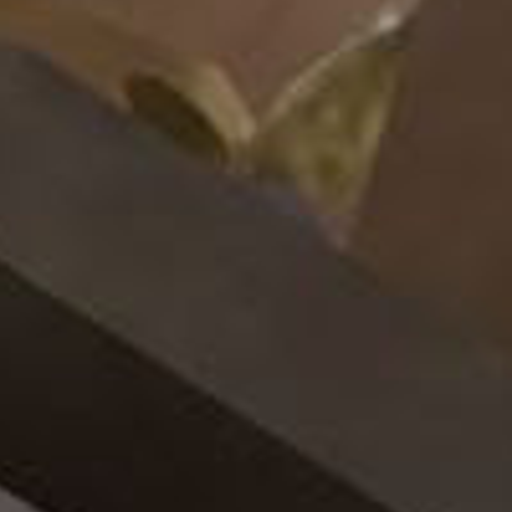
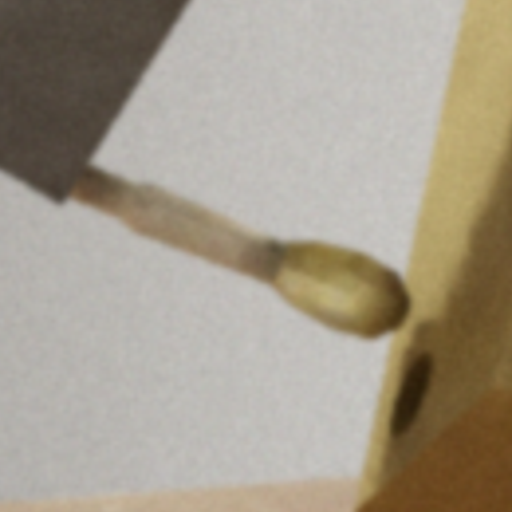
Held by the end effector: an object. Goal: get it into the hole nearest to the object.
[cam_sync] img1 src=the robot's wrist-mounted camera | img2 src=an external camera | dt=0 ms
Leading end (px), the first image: (272,206)
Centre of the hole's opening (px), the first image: (178,123)
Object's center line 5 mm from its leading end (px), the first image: (335,124)
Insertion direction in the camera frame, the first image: [-0.67, 0.74, 0.12]
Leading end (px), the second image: (403,314)
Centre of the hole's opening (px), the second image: (411,394)
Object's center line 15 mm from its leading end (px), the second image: (221,239)
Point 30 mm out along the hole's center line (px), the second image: (29,243)
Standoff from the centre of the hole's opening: 1.4 mm
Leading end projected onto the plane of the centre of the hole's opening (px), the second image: (421,321)
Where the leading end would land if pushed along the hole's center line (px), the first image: (252,228)
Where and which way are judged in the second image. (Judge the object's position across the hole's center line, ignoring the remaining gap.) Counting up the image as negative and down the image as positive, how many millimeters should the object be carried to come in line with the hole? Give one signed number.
+5.1 mm
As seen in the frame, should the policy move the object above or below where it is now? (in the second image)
Below
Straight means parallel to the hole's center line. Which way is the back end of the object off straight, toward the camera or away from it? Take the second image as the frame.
Toward the camera, by 5°.
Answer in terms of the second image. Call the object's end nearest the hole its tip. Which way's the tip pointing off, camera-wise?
Away from the camera.
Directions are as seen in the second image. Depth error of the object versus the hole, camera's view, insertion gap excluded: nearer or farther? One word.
farther
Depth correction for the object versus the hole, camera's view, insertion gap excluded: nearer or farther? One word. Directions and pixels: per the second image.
nearer
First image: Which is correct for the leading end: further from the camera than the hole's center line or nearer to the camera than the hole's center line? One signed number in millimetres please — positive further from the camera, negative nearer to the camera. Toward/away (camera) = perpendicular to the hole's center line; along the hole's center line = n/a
-3.6
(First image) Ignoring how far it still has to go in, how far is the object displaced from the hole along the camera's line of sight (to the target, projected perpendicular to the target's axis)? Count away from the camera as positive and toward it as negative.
-3.6 mm
